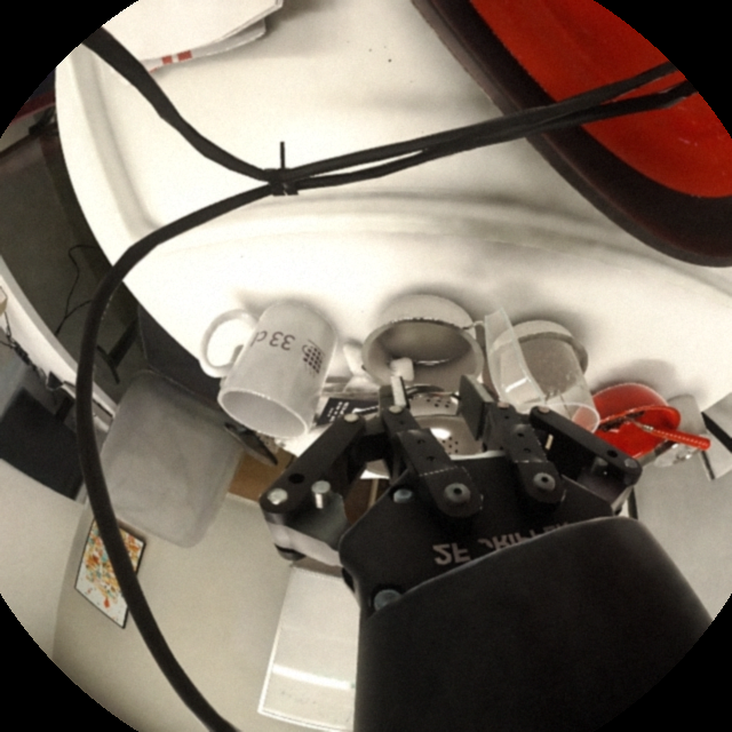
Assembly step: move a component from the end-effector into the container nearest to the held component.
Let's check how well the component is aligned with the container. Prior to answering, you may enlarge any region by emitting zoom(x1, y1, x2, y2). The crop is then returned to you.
zoom(290, 270, 510, 490)
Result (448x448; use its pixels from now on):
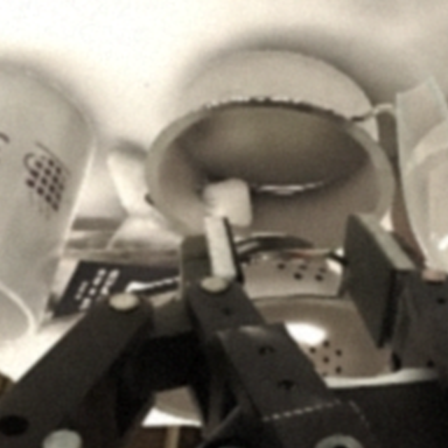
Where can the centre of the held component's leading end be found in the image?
[256, 279]
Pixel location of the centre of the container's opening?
[268, 191]
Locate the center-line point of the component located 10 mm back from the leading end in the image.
[259, 301]
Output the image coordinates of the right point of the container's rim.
[379, 202]
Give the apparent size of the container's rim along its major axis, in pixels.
226
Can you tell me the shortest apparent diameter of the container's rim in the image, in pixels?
145
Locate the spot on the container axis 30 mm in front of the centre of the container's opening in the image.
[262, 254]
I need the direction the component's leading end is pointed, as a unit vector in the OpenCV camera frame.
[0.00, -0.74, 0.67]
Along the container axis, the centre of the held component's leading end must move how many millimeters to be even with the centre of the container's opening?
32.8 mm
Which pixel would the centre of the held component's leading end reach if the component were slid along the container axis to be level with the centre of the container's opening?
[263, 211]
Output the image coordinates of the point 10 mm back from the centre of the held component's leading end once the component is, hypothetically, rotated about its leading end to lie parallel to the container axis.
[254, 301]
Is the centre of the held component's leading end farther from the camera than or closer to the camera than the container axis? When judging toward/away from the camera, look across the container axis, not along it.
farther
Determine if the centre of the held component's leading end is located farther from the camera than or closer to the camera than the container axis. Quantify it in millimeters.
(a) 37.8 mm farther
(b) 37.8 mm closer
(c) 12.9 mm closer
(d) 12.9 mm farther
d
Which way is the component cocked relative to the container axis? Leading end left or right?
left
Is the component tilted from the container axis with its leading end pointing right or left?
left
